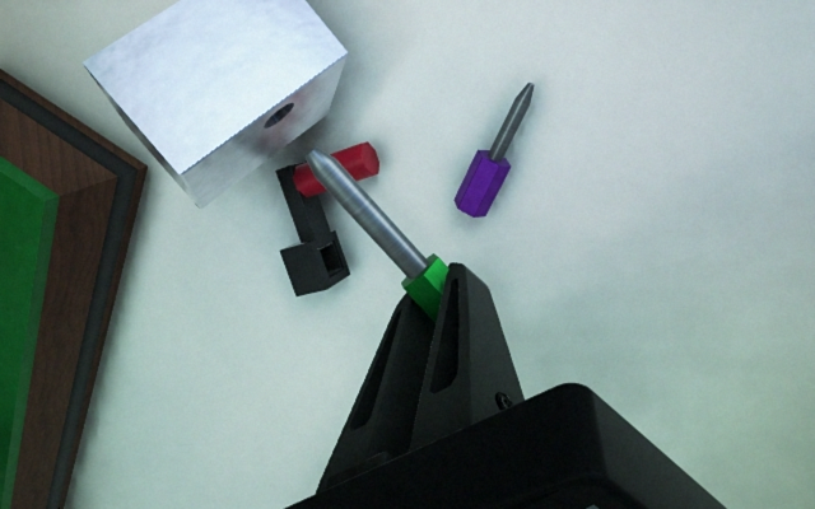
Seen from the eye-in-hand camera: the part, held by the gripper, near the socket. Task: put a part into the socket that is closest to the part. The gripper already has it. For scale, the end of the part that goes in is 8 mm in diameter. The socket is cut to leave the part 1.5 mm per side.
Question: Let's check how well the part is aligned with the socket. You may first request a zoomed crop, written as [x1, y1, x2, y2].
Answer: [220, 60, 420, 260]
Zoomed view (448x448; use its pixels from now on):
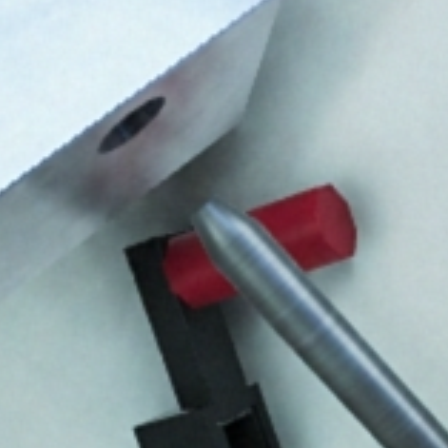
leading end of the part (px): [202, 206]
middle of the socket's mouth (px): [131, 125]
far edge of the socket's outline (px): [138, 133]
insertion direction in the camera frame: [-0.64, -0.76, -0.09]
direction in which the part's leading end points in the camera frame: [-0.66, -0.73, -0.18]
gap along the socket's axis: 13.5 mm
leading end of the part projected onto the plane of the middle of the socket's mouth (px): [132, 123]
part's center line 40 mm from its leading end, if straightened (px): [402, 445]
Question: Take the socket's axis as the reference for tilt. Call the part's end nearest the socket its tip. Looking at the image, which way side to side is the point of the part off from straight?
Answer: Left
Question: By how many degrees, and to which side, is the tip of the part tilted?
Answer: 2.5° to the left
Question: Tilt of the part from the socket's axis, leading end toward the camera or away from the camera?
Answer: toward
